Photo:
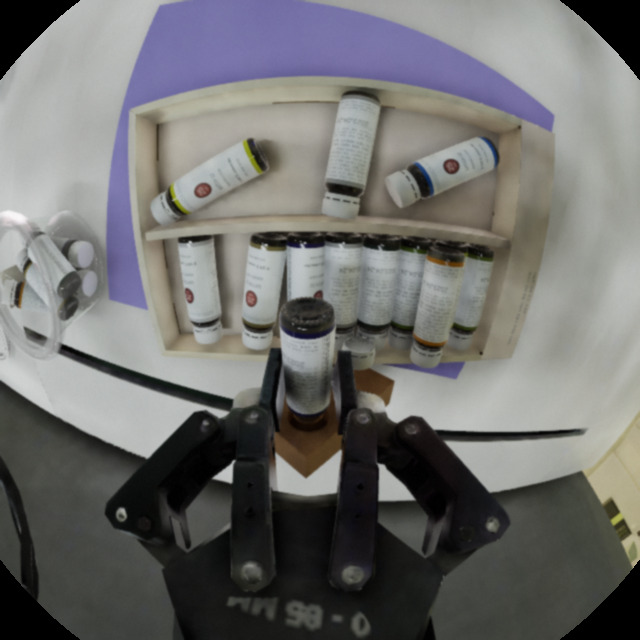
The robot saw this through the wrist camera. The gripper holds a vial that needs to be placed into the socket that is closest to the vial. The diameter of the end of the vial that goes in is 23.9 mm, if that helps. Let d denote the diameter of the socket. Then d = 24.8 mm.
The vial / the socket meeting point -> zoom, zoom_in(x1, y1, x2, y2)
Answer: zoom_in(200, 270, 410, 480)
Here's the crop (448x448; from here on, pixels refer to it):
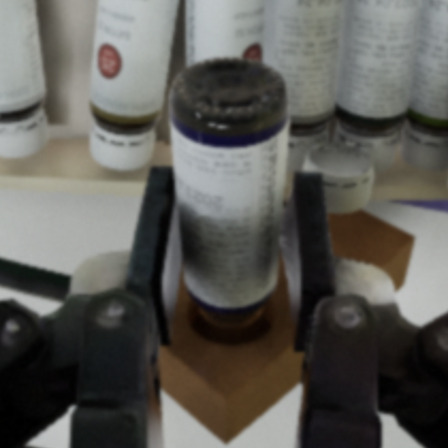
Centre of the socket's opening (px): [231, 311]
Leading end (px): [231, 301]
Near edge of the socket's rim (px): [231, 345]
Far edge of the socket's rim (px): [231, 281]
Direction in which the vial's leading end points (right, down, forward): [-0.02, 0.82, 0.57]
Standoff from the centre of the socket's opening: 4.6 mm
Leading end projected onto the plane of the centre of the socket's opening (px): [231, 313]
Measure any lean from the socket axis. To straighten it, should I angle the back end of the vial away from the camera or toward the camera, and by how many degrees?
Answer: Away from the camera, 8 degrees
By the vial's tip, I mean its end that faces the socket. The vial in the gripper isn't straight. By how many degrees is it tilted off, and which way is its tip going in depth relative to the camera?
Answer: 8°, tip away from the camera
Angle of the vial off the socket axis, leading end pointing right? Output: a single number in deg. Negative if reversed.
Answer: +1
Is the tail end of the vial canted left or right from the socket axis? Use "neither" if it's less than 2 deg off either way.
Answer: neither
